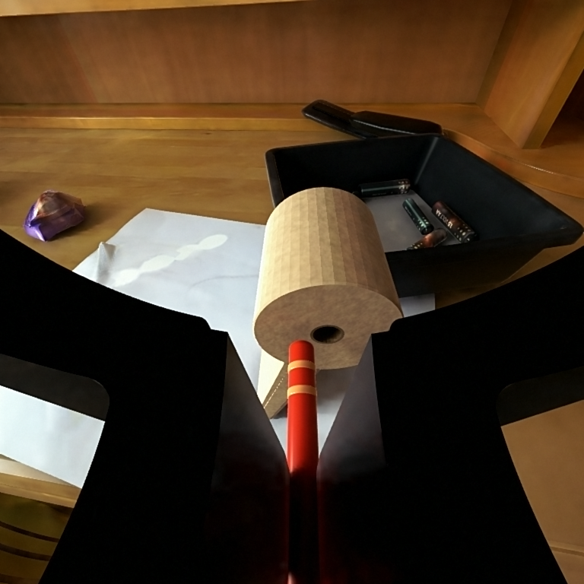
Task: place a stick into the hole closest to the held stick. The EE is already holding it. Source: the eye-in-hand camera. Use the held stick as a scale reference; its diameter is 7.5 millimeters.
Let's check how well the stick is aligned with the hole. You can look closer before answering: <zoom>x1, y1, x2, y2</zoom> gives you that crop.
<zoom>200, 290, 370, 460</zoom>
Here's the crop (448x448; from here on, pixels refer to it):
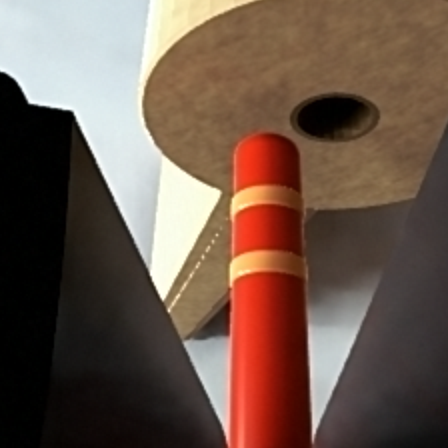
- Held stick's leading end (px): (267, 144)
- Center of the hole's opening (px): (334, 118)
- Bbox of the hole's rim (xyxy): [296, 96, 372, 139]
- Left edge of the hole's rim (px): (296, 120)
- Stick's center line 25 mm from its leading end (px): (270, 391)
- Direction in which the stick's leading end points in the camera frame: [0.01, -0.75, 0.66]
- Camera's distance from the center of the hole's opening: 9.1 cm

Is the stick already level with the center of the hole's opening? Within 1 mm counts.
No
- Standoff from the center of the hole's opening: 5.7 mm
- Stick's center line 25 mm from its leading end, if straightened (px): (268, 389)
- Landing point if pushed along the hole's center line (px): (267, 101)

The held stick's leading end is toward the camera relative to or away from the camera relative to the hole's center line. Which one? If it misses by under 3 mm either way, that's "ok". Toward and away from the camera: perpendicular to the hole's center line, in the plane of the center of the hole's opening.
Toward

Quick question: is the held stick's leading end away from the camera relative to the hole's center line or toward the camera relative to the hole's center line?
Toward

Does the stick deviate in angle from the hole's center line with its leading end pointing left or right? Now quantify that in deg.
0 degrees

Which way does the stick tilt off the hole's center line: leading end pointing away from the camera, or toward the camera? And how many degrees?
Toward, 1 degree
